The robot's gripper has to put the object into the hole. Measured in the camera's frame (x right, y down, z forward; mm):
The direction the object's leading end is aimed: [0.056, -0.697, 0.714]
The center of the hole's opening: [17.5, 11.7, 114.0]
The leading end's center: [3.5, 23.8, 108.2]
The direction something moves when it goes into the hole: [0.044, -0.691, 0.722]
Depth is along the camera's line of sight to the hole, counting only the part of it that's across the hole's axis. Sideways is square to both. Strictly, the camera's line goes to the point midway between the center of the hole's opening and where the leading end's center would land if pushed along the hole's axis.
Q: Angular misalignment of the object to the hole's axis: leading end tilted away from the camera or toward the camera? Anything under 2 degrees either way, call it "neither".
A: neither
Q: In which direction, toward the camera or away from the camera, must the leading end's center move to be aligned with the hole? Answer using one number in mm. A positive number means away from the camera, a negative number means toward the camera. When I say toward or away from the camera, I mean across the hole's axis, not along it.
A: -3.5
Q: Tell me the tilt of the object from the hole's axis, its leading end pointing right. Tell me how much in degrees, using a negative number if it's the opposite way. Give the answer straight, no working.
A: 1
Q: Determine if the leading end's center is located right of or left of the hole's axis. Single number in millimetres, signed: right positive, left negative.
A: -13.8
